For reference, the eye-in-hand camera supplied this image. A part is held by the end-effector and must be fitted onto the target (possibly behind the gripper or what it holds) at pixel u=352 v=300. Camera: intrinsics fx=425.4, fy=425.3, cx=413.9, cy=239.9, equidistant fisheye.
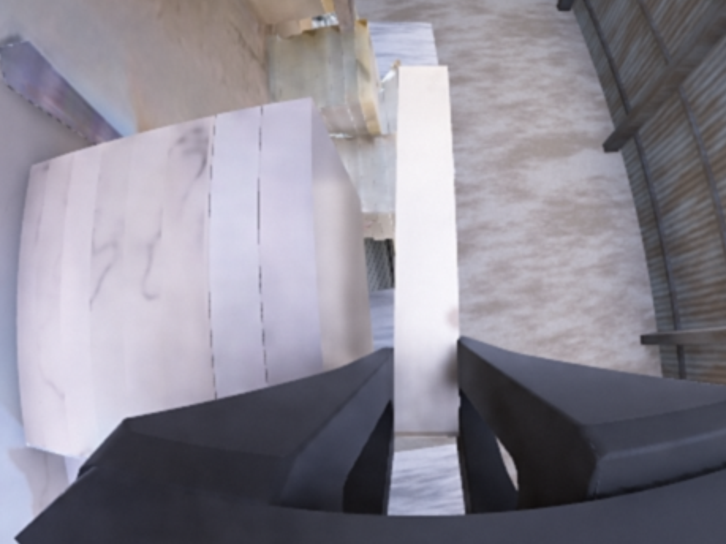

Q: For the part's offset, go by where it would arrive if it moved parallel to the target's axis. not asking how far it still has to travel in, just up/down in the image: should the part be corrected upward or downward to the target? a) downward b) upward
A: a
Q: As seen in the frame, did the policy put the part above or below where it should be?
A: Above
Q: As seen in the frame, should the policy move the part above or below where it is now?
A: Below
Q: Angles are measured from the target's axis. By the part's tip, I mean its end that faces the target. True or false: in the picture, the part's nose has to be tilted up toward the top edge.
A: False
